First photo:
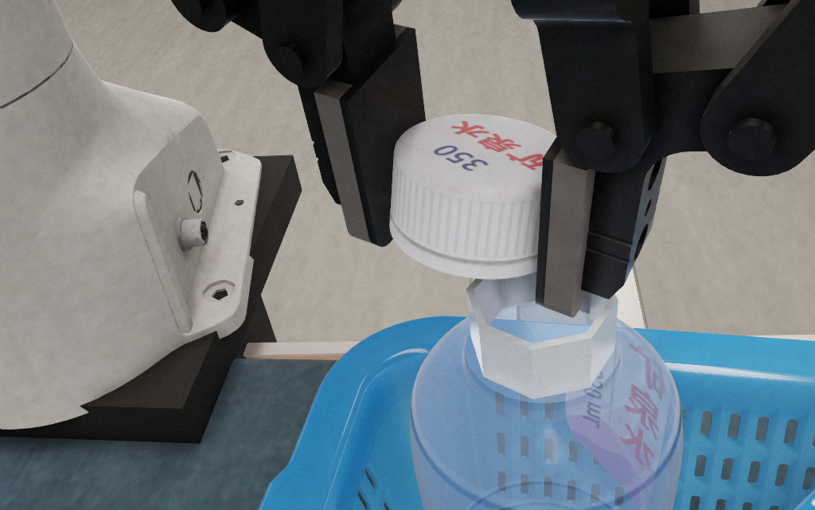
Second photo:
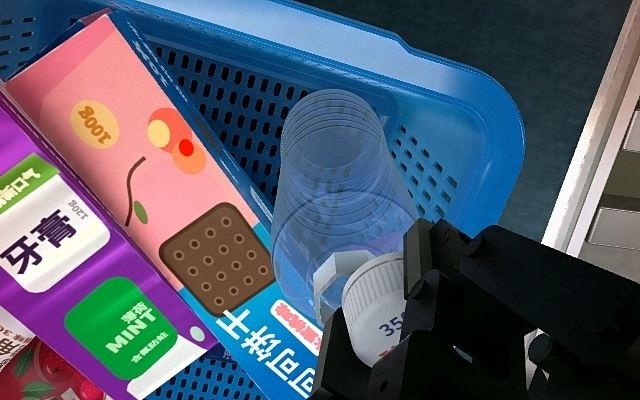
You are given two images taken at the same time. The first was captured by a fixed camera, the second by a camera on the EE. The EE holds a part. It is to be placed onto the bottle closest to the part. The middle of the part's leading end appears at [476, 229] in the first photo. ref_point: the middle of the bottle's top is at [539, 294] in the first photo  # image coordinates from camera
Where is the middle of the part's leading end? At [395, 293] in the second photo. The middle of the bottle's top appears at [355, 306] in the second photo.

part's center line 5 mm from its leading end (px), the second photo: [399, 305]
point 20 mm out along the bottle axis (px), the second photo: [361, 345]
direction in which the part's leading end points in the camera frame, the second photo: [-0.13, -0.55, 0.82]
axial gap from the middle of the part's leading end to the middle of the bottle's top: 8.3 mm
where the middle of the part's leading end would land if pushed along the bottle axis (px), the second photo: [392, 279]
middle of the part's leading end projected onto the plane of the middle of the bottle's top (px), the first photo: [479, 262]
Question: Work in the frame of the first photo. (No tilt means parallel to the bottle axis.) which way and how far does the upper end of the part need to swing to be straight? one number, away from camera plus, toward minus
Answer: -7°
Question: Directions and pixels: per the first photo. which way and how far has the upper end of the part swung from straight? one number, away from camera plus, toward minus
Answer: +7°
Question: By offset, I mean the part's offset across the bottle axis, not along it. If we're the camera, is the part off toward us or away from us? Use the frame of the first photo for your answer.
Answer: away from us
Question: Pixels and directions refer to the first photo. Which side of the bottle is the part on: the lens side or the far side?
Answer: the far side
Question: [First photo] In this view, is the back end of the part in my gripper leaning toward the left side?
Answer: No
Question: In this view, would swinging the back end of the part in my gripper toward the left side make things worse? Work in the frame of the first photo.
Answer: No
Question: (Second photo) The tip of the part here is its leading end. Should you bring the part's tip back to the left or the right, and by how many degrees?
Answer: The right, 4°
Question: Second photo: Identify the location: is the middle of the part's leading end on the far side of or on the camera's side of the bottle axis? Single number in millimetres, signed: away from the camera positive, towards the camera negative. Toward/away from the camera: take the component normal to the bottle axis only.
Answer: -7.2
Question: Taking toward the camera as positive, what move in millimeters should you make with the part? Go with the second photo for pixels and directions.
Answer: -7.2 mm
